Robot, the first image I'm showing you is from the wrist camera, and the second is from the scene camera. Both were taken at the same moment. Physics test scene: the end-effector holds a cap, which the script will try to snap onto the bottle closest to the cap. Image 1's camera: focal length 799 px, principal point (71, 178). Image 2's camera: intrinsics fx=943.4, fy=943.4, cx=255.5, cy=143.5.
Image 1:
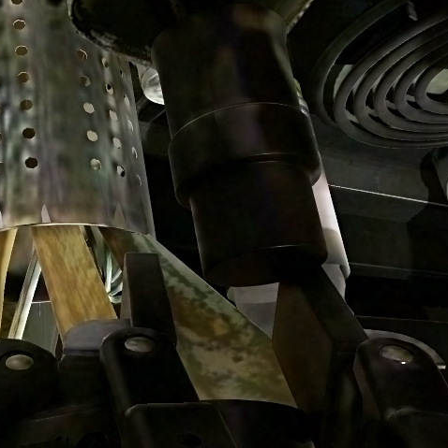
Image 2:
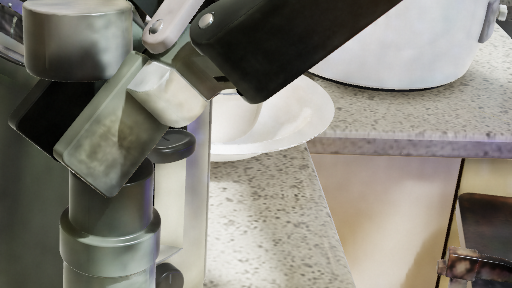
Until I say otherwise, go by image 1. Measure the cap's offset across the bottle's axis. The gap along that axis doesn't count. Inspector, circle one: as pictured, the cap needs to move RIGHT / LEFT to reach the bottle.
Right
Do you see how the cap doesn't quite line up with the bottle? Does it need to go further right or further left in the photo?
It needs to go further right.
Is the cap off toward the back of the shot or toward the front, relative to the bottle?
Toward the back
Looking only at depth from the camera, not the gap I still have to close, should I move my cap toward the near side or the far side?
Toward the near side.
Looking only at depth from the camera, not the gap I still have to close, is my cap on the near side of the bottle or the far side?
It's on the far side.
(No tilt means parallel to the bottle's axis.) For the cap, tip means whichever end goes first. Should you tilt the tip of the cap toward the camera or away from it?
toward
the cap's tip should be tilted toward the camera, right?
yes
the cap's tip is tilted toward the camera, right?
no
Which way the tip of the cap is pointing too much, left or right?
It points too much to the right.
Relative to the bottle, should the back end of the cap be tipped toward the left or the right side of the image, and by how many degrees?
Toward the right side, 7 degrees
